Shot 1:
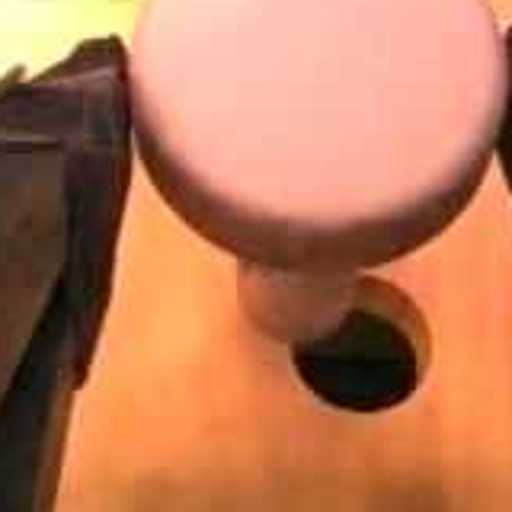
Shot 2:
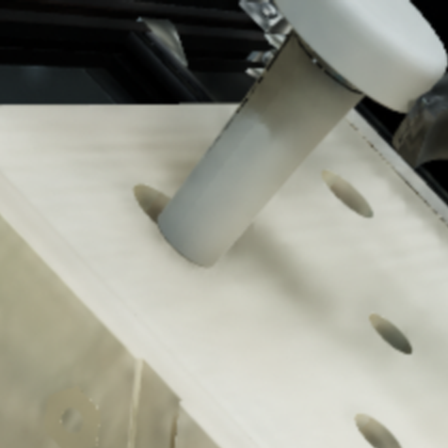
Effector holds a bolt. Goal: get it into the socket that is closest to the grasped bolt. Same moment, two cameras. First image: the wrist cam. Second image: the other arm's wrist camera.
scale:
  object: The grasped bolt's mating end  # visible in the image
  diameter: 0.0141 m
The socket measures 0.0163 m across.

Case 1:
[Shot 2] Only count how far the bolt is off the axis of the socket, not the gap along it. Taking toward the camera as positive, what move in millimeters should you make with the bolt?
-8 mm
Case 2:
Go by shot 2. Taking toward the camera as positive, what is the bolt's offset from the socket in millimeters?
8 mm
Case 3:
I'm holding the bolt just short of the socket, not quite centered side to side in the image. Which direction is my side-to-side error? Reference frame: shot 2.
Rightward.
